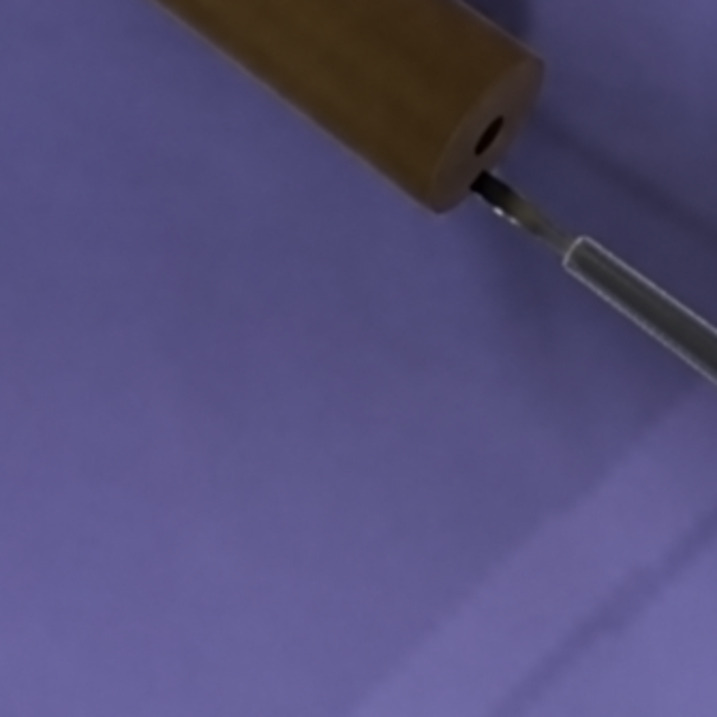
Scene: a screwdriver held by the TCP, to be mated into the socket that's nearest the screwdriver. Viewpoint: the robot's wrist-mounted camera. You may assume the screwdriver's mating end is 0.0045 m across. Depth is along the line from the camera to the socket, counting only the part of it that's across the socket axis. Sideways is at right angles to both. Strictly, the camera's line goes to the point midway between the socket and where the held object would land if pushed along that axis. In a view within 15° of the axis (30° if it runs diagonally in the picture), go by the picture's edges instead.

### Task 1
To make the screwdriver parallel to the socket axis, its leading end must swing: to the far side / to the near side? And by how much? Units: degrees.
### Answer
0°
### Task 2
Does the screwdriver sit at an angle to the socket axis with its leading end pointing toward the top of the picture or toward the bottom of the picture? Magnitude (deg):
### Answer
0°
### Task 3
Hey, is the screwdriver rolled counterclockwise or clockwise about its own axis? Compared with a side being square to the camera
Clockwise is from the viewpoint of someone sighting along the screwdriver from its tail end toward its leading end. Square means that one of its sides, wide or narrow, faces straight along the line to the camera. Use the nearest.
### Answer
clockwise
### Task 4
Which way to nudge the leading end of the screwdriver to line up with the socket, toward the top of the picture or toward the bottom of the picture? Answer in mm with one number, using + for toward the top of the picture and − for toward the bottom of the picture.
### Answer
5.0
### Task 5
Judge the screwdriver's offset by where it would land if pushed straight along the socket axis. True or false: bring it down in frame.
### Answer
False
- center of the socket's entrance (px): [489, 135]
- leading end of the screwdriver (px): [476, 178]
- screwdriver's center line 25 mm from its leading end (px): [648, 306]
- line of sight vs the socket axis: 75°
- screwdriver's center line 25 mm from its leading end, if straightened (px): [648, 306]
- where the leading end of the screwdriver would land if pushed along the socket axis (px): [464, 169]
